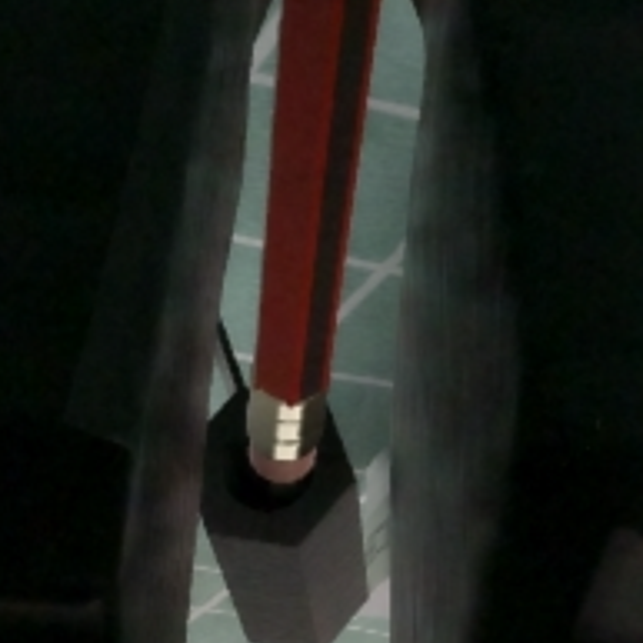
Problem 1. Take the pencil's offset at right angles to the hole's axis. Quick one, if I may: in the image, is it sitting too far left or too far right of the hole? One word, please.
right
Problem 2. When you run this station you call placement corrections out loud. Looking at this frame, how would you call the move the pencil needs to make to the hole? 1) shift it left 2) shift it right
1
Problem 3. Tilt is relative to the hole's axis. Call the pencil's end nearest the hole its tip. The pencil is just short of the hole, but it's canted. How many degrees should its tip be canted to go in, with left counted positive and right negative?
-8.6°
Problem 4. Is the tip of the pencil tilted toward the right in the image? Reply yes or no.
no
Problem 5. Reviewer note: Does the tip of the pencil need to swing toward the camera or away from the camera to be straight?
The tip needs to swing 7.6° away from the camera.
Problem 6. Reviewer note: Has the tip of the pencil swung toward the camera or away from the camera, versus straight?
The tip has swung 7.6° toward the camera.
